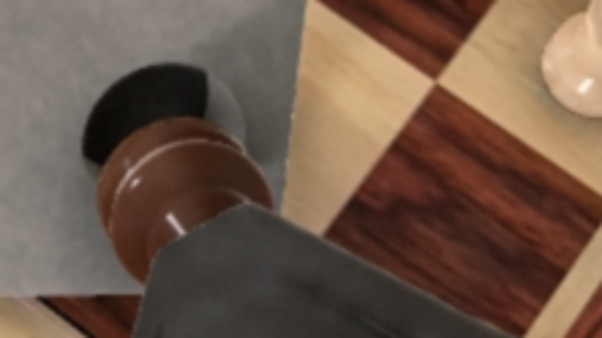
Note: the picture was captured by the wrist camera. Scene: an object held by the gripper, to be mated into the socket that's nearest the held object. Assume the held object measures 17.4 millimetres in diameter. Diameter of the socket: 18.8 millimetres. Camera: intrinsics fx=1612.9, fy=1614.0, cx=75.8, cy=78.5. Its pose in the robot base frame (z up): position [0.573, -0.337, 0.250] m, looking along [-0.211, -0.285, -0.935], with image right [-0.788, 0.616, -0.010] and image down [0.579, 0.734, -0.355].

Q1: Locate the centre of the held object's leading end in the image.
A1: [174, 190]

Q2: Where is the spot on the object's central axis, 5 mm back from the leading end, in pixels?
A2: [187, 212]

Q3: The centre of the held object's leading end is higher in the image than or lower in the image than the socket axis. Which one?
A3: Lower

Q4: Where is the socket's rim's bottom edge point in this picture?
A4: [162, 220]

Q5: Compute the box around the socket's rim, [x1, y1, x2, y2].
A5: [82, 63, 244, 220]

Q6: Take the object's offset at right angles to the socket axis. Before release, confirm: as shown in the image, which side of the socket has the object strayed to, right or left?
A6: Left

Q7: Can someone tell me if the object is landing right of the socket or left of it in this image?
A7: It's landing left of it.

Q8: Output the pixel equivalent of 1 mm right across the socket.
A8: 8.7

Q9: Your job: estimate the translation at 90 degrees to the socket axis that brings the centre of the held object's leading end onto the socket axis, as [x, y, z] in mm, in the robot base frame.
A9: [-1.9, -0.2, 0.7]

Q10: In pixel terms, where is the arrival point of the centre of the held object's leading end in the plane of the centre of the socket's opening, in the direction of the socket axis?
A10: [151, 156]

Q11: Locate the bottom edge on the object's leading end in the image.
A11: [170, 261]

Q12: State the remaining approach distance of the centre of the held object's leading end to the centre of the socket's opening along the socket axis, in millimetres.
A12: 10.5 mm

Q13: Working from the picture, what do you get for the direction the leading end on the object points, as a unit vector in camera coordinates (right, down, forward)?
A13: [-0.23, -0.39, 0.89]

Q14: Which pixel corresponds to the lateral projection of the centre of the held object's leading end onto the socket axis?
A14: [187, 176]

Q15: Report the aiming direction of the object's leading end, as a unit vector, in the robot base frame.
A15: [-0.23, -0.68, -0.69]

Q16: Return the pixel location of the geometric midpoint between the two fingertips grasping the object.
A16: [262, 267]

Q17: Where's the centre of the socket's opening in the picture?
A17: [164, 143]

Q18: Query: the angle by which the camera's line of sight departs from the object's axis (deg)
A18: 32.3°

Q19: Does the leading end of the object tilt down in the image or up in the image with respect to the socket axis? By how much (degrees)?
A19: Up, 5.6°
